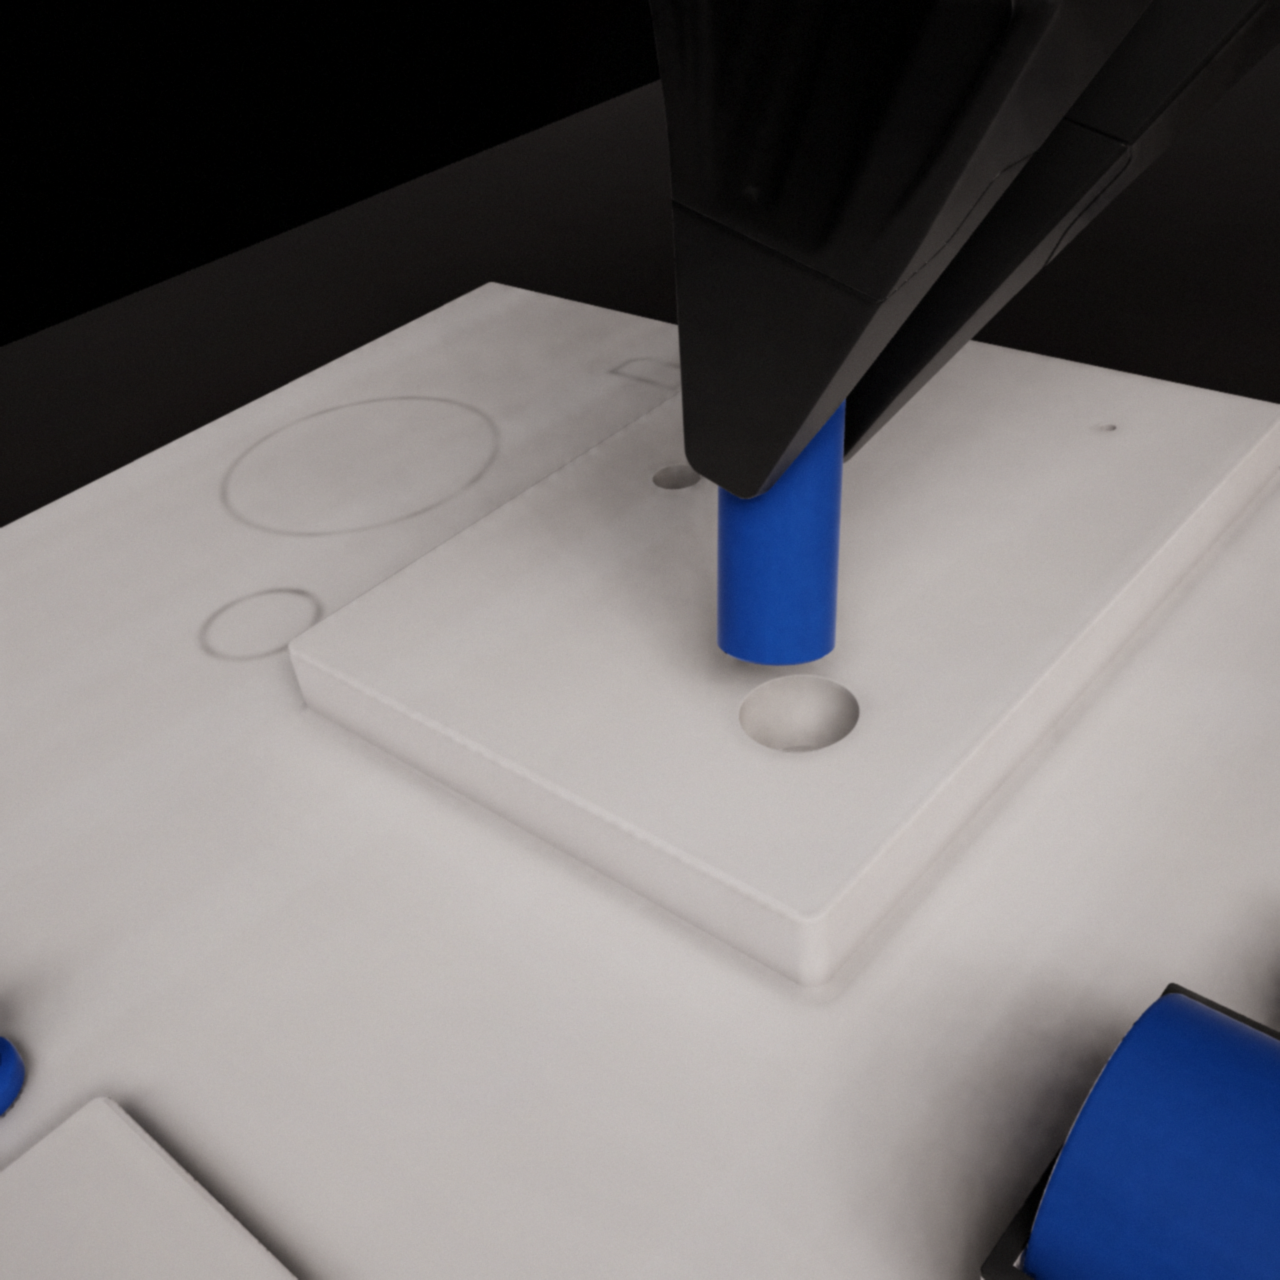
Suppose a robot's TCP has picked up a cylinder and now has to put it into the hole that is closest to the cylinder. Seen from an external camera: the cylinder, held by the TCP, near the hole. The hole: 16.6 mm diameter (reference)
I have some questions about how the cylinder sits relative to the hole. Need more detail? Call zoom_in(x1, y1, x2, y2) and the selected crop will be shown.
zoom_in(570, 450, 1060, 940)
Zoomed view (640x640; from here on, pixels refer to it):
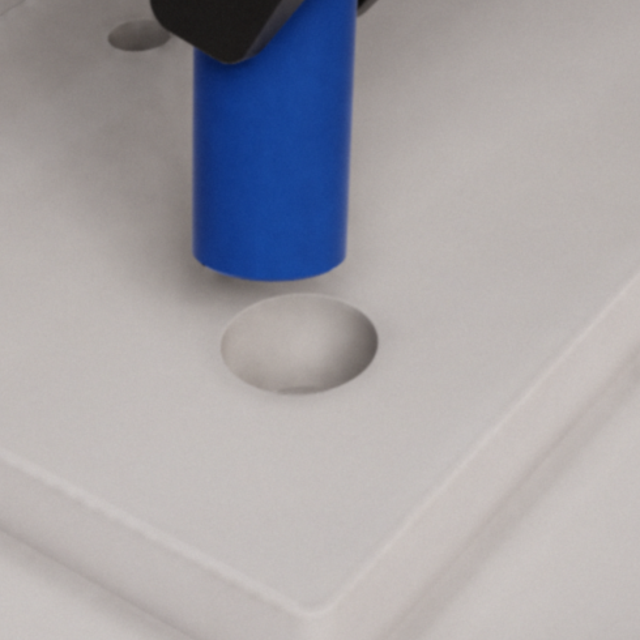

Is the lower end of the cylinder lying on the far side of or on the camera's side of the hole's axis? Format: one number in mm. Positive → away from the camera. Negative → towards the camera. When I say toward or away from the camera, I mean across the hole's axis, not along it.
-0.2

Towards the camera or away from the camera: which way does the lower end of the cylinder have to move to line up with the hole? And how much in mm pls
0.2 mm away

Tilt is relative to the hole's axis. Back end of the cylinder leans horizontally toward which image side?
Right

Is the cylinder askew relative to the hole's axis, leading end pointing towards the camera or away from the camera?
Towards

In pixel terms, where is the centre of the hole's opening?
(298, 341)

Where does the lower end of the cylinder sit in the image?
(268, 254)

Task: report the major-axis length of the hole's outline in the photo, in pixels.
154

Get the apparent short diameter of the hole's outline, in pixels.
97

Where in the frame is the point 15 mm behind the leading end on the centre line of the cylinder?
(272, 116)

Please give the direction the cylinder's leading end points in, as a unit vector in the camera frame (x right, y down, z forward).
[0.01, 0.94, 0.35]

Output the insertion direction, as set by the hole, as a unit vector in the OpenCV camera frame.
[0.12, 0.80, 0.58]

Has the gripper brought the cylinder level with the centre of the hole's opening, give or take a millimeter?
No

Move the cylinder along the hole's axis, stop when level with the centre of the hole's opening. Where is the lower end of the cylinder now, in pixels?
(275, 343)
